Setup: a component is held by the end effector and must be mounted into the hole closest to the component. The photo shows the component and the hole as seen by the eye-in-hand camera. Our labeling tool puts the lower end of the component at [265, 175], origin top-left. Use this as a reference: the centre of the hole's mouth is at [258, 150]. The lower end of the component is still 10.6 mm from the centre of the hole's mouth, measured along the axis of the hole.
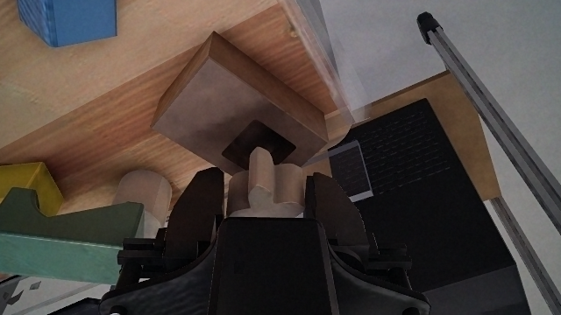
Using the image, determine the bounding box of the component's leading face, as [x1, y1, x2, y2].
[227, 144, 303, 202]
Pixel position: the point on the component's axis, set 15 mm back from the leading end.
[265, 198]
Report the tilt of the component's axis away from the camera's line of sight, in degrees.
41.4
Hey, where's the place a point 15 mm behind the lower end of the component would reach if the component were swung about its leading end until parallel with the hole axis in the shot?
[265, 198]
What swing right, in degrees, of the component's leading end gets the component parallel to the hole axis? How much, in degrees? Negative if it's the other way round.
-0.1
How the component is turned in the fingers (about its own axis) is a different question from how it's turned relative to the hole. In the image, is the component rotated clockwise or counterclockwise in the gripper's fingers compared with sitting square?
clockwise
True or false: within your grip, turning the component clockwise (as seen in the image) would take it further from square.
True
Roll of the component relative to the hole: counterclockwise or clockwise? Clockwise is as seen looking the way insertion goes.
Counterclockwise
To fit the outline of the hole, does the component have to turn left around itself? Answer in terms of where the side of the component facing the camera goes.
No
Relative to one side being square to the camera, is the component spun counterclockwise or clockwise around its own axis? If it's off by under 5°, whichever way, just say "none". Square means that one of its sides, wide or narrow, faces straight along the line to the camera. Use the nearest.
Clockwise
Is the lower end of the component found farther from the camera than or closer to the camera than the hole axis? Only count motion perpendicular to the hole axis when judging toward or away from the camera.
Farther
